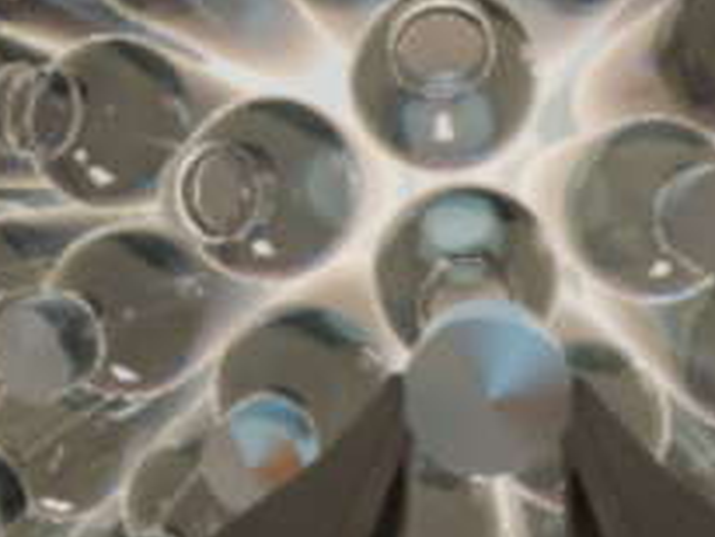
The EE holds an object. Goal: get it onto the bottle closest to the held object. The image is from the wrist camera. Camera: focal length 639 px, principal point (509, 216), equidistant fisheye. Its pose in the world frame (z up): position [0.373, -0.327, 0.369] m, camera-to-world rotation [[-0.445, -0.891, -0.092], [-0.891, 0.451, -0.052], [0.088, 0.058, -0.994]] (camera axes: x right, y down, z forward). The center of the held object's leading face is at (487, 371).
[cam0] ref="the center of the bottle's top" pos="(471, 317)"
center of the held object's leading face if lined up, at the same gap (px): (476, 354)
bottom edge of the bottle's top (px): (471, 367)
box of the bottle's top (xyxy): [418, 265, 523, 366]
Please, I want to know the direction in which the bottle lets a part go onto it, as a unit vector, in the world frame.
[0.00, 0.00, -1.00]
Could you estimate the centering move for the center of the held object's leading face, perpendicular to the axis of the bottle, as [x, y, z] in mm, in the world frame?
[3.9, 0.3, 0.0]
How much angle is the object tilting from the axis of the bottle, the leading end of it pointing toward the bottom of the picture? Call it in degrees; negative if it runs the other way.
1
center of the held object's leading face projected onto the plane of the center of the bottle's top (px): (480, 331)
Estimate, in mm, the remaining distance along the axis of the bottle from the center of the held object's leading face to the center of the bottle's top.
Unclear when looking along the axis: roughly 26 to 42 mm. A look from the side would settle it.
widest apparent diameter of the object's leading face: 150 px
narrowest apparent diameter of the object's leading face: 142 px
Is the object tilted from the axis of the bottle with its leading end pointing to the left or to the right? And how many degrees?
3 degrees right
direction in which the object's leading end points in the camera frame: [-0.03, -0.04, 1.00]
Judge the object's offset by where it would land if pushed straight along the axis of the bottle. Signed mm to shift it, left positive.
2 mm
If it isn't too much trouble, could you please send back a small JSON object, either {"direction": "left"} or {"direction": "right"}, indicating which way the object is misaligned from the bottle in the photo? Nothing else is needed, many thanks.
{"direction": "right"}
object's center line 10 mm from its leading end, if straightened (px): (490, 389)
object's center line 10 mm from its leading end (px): (487, 388)
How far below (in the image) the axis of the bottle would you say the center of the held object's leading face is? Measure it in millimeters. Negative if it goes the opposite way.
3
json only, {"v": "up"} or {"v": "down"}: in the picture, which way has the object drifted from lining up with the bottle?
{"v": "down"}
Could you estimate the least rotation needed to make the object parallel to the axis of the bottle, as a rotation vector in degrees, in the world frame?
[2, -2, 0]
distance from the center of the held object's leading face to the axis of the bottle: 4 mm
